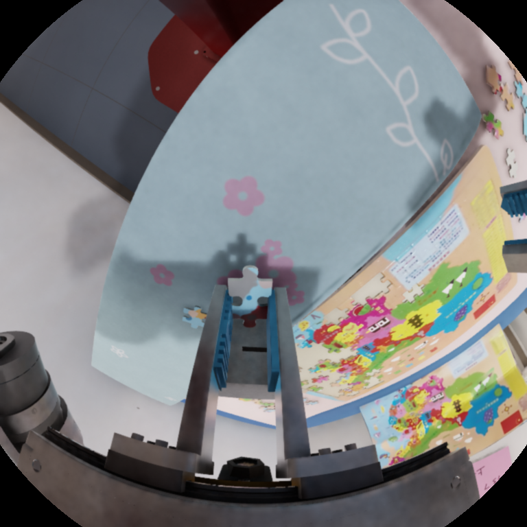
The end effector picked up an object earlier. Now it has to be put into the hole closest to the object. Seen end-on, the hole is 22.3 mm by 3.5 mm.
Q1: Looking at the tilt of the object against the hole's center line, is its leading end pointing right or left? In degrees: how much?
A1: Left, 1°
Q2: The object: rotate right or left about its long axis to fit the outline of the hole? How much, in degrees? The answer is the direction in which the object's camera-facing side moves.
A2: Left, 3°
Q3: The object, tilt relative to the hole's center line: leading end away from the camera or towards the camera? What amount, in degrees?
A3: Towards, 1°
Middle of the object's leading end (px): [249, 326]
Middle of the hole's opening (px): [259, 349]
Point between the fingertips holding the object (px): [250, 302]
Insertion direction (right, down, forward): [-0.04, 0.82, 0.58]
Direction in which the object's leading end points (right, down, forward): [-0.05, 0.83, 0.56]
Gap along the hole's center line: 22 mm
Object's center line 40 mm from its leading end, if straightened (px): [249, 270]
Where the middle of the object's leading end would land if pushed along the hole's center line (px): [249, 347]
